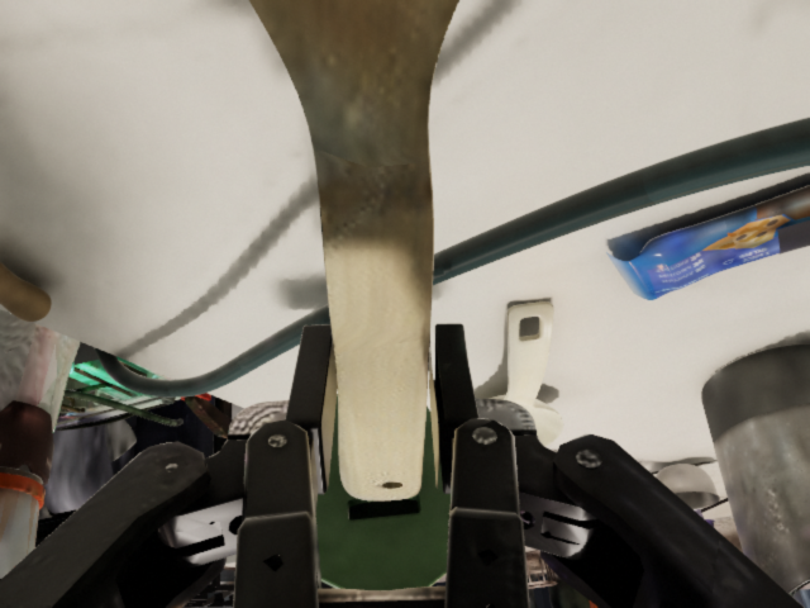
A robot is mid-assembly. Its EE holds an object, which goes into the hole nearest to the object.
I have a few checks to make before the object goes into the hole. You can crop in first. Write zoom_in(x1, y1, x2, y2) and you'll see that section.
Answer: zoom_in(300, 380, 500, 580)
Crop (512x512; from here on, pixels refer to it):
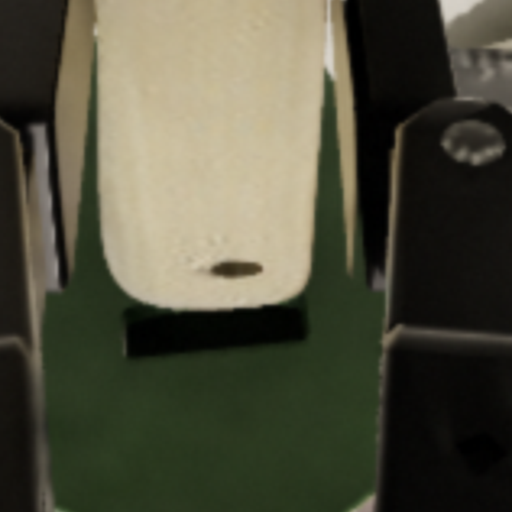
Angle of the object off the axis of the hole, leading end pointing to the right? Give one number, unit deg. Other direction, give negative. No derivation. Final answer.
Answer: 1.3
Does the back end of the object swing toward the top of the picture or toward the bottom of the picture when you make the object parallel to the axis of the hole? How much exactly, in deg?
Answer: Down, 6.7°
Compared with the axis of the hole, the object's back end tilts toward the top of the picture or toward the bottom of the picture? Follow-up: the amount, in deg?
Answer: Up, 6.7°
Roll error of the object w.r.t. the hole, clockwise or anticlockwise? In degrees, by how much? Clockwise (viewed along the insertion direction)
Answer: Clockwise, 5.0°
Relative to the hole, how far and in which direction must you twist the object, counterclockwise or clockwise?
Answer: Twist it 5.0° counterclockwise.
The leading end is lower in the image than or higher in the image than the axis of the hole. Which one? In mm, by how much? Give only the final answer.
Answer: Lower, 0.4 mm
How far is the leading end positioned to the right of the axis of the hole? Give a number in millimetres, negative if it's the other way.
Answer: -0.3
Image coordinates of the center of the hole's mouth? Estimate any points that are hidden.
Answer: (215, 320)
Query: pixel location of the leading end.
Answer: (213, 291)
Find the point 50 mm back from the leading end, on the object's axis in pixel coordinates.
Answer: (206, 159)
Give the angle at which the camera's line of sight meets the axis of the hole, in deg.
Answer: 10.5°
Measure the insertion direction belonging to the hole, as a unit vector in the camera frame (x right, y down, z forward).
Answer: [-0.03, 0.46, 0.89]
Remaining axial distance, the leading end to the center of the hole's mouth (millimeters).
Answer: Unclear when looking along the axis: probably 2 to 32 mm. A look from the side would settle it.
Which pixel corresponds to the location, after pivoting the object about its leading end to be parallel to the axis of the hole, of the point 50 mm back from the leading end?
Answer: (214, 206)
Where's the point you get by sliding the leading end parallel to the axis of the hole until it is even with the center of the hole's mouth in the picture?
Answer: (213, 322)
